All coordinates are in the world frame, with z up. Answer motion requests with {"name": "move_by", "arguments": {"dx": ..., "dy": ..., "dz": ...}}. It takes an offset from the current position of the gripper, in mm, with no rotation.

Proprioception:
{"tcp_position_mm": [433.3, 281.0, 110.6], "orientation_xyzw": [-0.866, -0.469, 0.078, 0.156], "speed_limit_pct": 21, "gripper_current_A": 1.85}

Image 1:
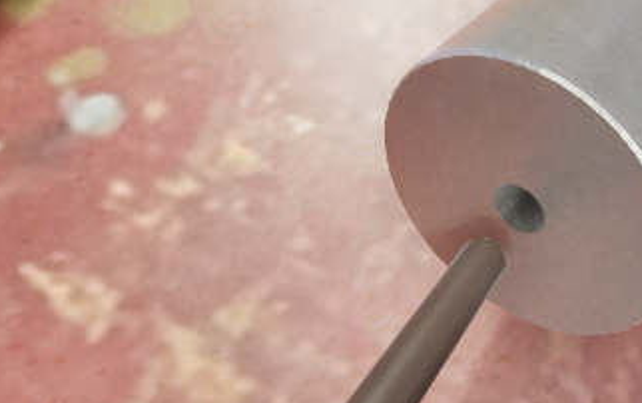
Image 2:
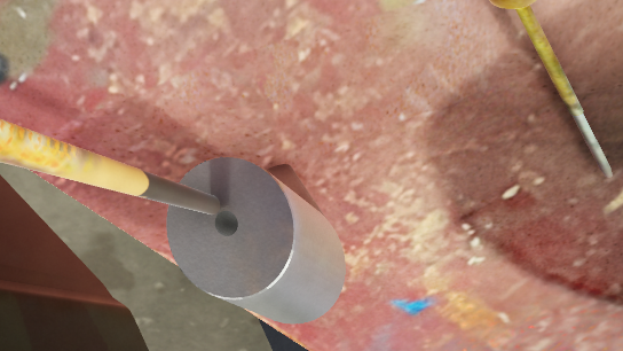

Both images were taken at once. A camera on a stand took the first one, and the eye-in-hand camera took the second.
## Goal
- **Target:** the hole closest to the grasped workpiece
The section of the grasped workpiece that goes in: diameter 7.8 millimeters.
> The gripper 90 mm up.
{"name": "move_by", "arguments": {"dx": 0.0, "dy": 0.0, "dz": 90.0}}
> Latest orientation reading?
[-0.866, -0.469, 0.078, 0.156]
